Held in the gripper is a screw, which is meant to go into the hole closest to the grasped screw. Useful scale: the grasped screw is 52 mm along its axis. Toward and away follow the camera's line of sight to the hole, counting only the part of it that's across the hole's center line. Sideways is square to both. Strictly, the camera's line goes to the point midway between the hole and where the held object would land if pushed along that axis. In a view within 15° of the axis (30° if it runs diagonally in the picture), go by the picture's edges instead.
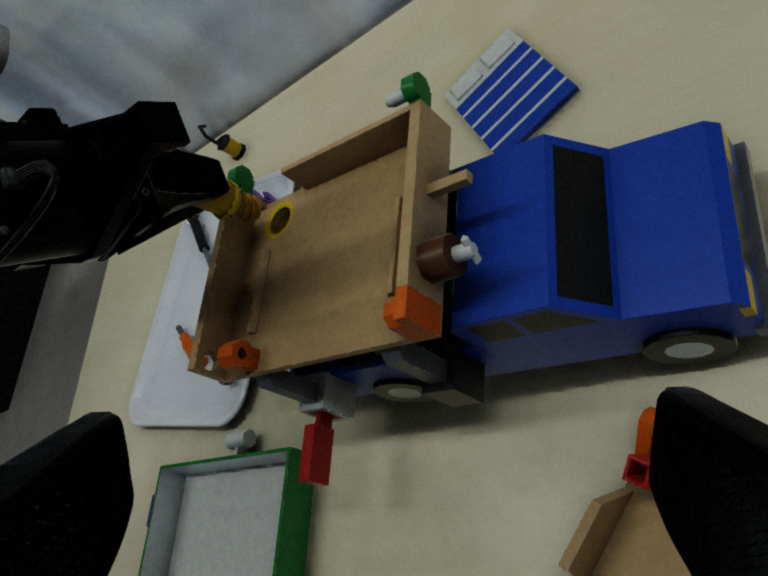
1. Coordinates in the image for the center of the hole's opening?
(279, 219)
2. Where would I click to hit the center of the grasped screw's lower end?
(255, 211)
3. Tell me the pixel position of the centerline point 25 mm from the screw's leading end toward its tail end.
(222, 198)
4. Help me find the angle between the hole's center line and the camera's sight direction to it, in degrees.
59°
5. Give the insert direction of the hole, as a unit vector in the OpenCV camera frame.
[0.64, 0.37, 0.67]
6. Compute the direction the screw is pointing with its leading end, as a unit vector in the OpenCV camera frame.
[0.68, 0.22, 0.70]
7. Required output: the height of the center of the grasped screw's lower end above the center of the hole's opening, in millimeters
17.8 mm
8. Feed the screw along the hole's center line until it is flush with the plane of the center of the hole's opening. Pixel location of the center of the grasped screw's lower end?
(276, 223)
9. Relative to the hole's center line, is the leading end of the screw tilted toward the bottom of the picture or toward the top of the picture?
up
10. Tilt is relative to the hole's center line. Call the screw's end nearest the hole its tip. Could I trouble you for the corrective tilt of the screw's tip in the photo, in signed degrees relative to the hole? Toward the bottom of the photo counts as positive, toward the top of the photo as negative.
+8°
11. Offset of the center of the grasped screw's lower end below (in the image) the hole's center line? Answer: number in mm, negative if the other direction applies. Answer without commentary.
2.9
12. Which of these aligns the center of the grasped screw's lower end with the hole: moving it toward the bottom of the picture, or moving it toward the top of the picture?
up
